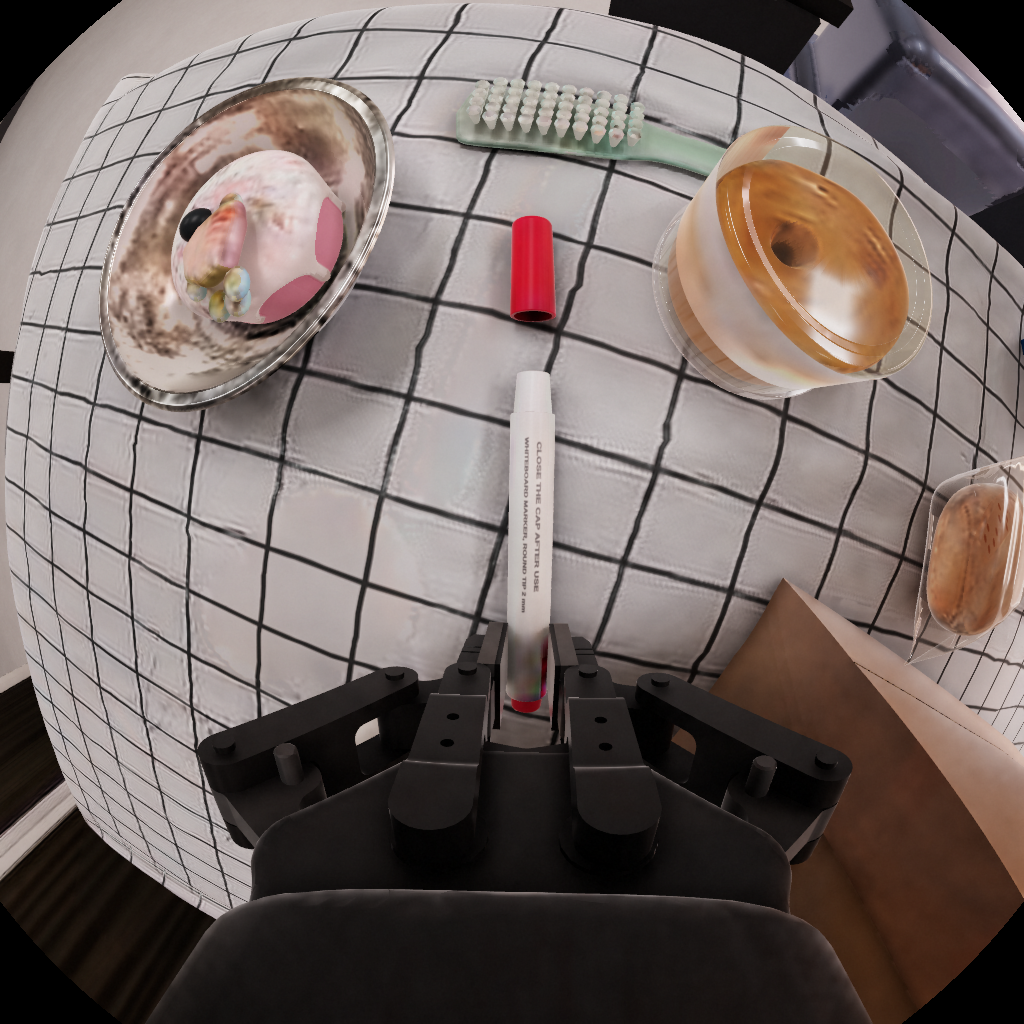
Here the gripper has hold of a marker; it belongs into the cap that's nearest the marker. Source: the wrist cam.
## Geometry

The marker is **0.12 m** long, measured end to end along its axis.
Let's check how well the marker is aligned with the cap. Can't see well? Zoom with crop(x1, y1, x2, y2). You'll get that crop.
crop(410, 260, 690, 540)
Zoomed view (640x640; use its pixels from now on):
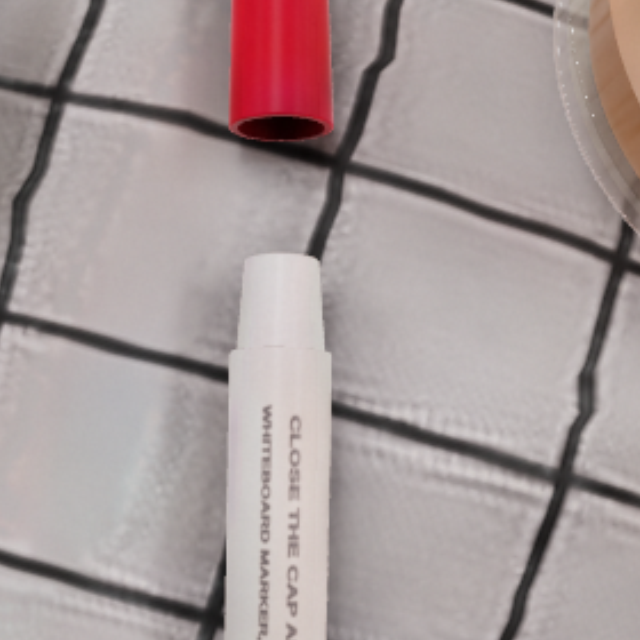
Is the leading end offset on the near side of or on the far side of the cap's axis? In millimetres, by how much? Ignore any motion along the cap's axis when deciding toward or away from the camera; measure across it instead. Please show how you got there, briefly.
Leading end at [281, 260], cap at [281, 128]
Gap along the axis ≈ 21.2 mm
Pushed straight in, it lands at [280, 124]
Its miss has a component of 4.2 px to the near side
Scale that way ≈ 1.79 px/mm
Offset = 4.2 / 1.79 = 2.3 mm
So: 2.3 mm to the near side
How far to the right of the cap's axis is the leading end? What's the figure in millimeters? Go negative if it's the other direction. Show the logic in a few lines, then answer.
Leading end at [281, 260], cap at [281, 128]
Gap along the axis ≈ 21.2 mm
Pushed straight in, it lands at [280, 124]
Its miss has a component of 0.3 px left
Scale that way ≈ 6.64 px/mm
Offset = 0.3 / 6.64 = 0.0 mm
So: 0.0
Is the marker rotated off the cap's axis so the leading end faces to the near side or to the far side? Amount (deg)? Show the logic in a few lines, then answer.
If it were straight, the marker would be seen about 81° from end-on
It's seen about 77° from end-on
Its back end leans 81 - 77 = 4° to the near side, so its leading end points to the far side
So: 4° to the far side
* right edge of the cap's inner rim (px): [325, 128]
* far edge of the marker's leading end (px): [281, 268]
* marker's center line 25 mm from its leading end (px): [279, 427]
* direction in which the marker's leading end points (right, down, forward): [0.02, -1.00, -0.08]
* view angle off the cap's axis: 74°
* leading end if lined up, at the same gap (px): [282, 262]
